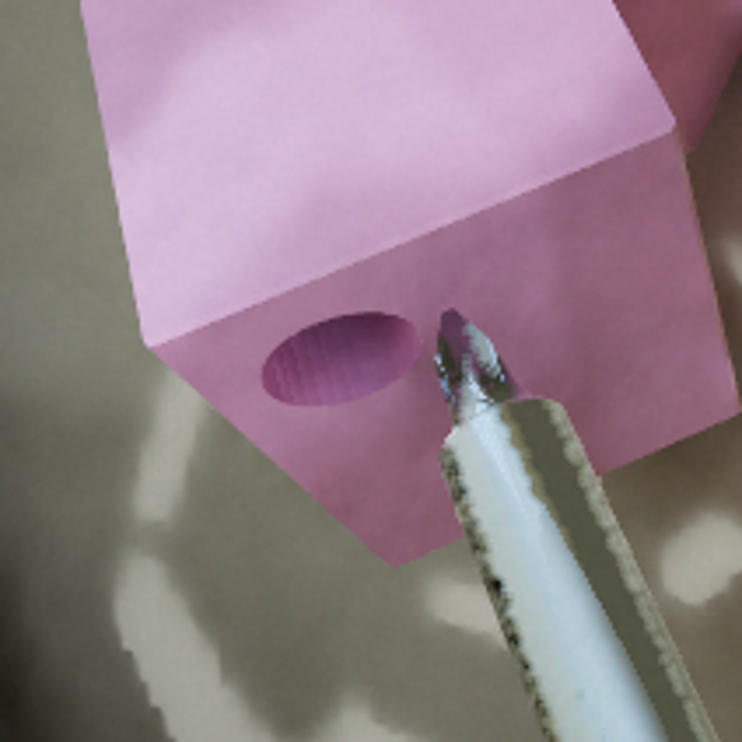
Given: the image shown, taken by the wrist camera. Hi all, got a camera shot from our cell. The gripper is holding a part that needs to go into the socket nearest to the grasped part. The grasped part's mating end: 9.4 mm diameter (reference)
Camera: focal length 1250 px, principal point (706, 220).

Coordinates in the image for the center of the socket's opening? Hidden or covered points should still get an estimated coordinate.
(343, 361)
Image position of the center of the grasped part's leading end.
(449, 312)
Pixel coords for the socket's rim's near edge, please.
(326, 319)
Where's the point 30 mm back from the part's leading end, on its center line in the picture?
(607, 684)
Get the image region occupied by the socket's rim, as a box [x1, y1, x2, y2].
[261, 312, 421, 407]
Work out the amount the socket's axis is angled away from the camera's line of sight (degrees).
57.6 degrees
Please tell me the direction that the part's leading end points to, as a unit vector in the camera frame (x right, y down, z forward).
[-0.44, -0.72, 0.53]
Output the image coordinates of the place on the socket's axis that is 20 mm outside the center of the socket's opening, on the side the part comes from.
(409, 590)
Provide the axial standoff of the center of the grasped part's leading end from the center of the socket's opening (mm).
4 mm
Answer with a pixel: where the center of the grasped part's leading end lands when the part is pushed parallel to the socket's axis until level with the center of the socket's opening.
(434, 272)
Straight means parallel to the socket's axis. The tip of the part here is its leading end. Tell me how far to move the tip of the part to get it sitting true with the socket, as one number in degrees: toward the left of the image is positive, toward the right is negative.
-2.8°
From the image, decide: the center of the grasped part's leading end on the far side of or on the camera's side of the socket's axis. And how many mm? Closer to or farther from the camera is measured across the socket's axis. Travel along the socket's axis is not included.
Camera's side, 8 mm
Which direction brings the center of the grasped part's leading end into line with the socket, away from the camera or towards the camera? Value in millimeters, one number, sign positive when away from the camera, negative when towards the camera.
8
